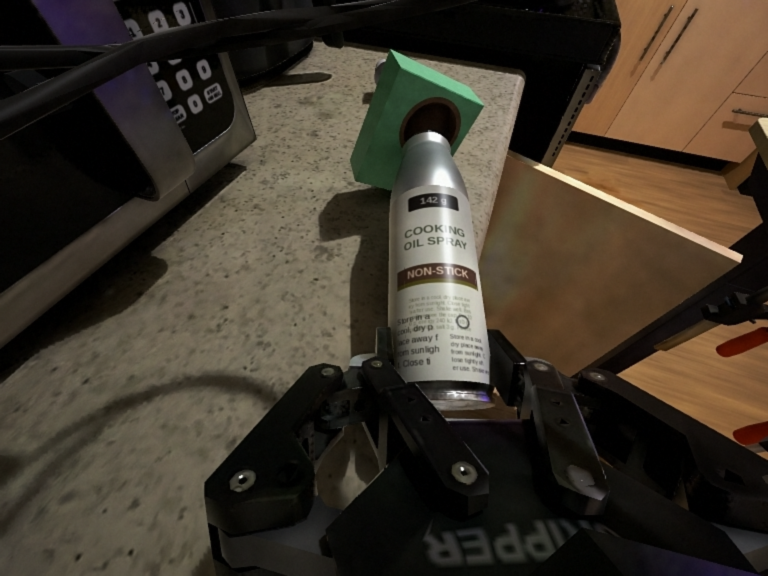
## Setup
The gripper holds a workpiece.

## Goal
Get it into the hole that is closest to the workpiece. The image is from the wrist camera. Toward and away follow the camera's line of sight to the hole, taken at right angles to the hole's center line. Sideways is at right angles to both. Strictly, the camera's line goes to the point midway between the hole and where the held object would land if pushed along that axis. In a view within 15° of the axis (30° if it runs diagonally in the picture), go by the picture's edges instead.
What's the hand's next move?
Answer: Tilt the workpiece's rear end 15° right, pivoting on its leading end. Shift the workpiece 7.4 mm right and 3.7 mm to the near side. Then push it straight in.
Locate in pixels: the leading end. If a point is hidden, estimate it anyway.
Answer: (425, 144)
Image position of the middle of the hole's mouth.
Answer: (430, 131)
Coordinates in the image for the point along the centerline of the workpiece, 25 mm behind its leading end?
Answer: (426, 168)
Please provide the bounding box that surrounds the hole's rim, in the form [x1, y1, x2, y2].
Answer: [403, 102, 456, 156]
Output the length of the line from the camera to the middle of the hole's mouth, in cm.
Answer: 25.9 cm
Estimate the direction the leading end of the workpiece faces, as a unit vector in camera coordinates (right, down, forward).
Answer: [0.02, -0.90, 0.44]
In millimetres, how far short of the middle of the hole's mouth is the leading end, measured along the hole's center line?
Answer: 4.2 mm
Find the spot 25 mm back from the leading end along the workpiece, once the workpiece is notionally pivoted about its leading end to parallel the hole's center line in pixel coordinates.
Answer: (434, 163)
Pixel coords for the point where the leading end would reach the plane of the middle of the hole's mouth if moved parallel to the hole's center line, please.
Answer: (423, 141)
